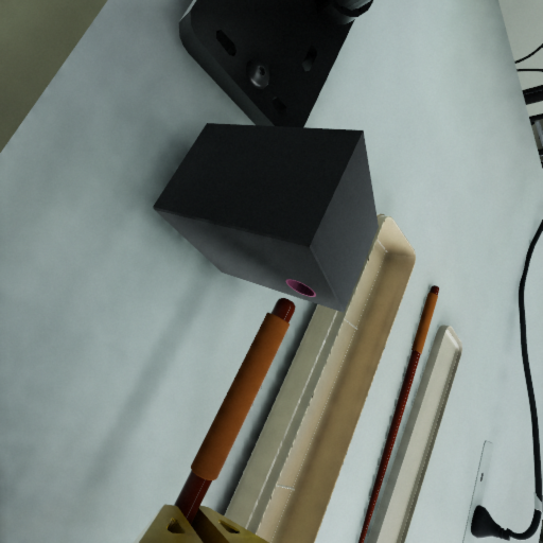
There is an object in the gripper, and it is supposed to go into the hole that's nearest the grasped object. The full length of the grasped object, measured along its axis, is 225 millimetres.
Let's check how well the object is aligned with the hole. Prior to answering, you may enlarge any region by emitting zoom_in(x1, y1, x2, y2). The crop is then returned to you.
zoom_in(210, 240, 360, 390)
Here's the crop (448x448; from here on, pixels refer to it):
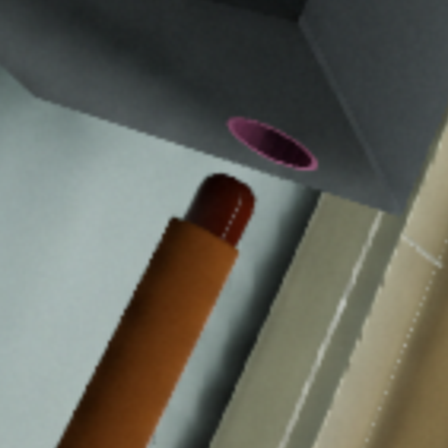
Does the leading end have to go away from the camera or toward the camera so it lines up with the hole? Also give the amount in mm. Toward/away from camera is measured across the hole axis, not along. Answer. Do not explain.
Away, 3 mm
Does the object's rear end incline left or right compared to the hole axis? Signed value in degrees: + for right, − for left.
-2
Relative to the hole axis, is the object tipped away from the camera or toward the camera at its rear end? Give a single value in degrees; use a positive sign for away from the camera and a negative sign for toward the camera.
+1
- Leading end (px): (235, 180)
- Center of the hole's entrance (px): (272, 144)
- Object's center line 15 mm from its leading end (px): (178, 294)
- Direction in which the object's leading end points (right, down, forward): [0.45, -0.85, 0.27]
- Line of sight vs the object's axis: 77 degrees
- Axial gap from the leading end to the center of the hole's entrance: 7 mm
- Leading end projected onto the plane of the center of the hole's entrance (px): (258, 131)
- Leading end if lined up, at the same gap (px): (250, 192)
